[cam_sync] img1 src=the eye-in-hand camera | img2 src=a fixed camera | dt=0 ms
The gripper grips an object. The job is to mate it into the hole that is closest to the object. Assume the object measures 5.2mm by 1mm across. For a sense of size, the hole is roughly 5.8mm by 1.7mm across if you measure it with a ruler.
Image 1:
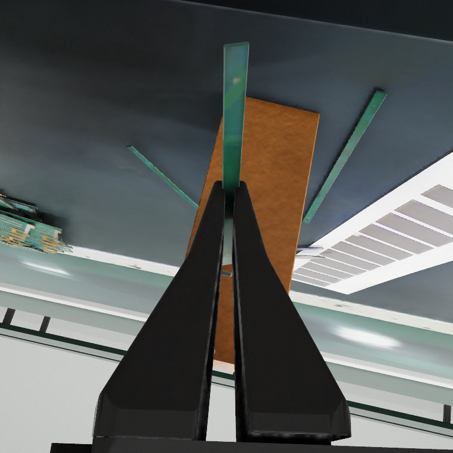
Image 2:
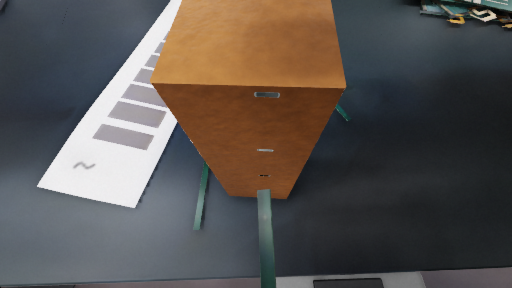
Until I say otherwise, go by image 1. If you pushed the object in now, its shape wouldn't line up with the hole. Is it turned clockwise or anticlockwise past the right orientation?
It's turned anticlockwise past it.

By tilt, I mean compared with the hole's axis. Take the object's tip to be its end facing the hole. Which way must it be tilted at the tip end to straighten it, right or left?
left

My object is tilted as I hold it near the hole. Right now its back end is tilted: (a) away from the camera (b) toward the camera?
a

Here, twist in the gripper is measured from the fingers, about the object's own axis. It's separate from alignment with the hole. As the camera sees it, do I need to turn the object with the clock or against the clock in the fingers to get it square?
with

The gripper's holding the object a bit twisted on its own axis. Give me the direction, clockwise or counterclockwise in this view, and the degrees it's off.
Counterclockwise, 13°

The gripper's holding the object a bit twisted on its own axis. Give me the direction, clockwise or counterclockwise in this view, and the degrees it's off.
Counterclockwise, 13°
